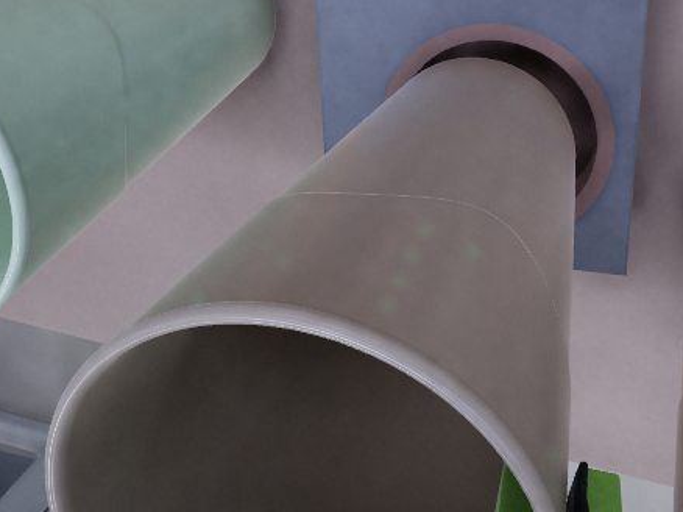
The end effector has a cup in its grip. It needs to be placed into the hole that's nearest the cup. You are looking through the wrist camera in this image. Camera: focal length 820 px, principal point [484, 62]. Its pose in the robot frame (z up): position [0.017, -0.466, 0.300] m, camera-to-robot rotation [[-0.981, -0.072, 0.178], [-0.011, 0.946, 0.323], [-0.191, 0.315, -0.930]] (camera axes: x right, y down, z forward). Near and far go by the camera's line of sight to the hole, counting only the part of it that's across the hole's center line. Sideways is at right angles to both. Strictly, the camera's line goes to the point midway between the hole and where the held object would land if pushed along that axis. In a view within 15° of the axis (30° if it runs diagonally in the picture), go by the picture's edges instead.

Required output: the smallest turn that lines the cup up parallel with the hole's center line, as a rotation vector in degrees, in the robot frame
[0, 0, 0]
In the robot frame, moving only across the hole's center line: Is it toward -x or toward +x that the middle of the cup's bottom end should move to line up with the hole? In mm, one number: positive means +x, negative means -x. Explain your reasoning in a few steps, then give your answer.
Move to the right ≈ 3.4 mm, along [-0.93, 0.37, 0.00]
Move further from the camera ≈ -3.4 mm, along [0.37, 0.93, 0.00]
x: 3.4 × -0.93 + -3.4 × 0.37 = -4.4 mm
Final answer: -4.4
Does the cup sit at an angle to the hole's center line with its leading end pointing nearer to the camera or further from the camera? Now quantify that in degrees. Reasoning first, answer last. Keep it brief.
If it were straight, the cup would be seen about 27° from end-on
It's seen about 27° from end-on
Its back end leans 27 - 27 = 0°
Final answer: 0 deg
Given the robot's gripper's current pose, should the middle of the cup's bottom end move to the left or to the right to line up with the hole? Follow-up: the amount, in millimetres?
3.4 mm right
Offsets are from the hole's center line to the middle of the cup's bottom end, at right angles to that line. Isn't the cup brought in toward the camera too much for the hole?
No
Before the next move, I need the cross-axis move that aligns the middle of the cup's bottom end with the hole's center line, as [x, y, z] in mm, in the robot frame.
[-4.5, -1.9, 0.0]
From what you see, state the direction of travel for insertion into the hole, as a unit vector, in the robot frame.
[0.00, 0.00, -1.00]
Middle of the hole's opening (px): [494, 137]
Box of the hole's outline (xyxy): [397, 40, 597, 227]
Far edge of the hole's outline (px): [457, 217]
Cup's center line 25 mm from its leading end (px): [463, 179]
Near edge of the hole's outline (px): [535, 50]
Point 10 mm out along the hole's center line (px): [489, 149]
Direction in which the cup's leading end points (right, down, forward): [0.19, -0.31, 0.93]
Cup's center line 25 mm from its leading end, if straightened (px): [463, 180]
